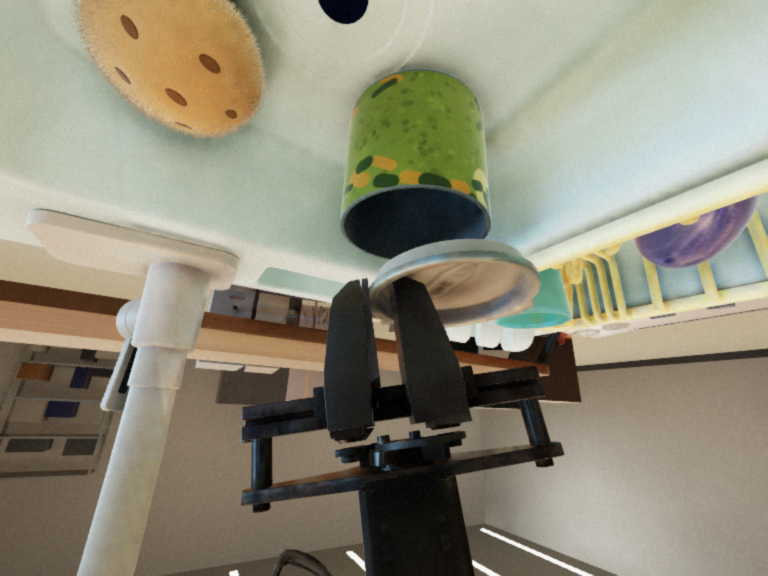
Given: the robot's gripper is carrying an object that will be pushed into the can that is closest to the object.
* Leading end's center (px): (448, 279)
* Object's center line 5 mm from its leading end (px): (450, 291)
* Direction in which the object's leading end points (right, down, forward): [-0.05, -0.90, 0.43]
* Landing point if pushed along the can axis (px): (447, 229)
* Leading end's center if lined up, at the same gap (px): (413, 281)

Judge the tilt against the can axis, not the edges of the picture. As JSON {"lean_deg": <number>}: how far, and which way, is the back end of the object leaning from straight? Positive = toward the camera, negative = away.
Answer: {"lean_deg": 4.7}

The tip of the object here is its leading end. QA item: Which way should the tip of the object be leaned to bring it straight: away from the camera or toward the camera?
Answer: The tip should be leaned 4.7° toward the camera.

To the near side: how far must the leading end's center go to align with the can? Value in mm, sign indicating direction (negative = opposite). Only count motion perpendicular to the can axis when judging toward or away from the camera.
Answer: -1.1

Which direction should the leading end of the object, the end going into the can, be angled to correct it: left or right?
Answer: right

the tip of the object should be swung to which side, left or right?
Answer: right
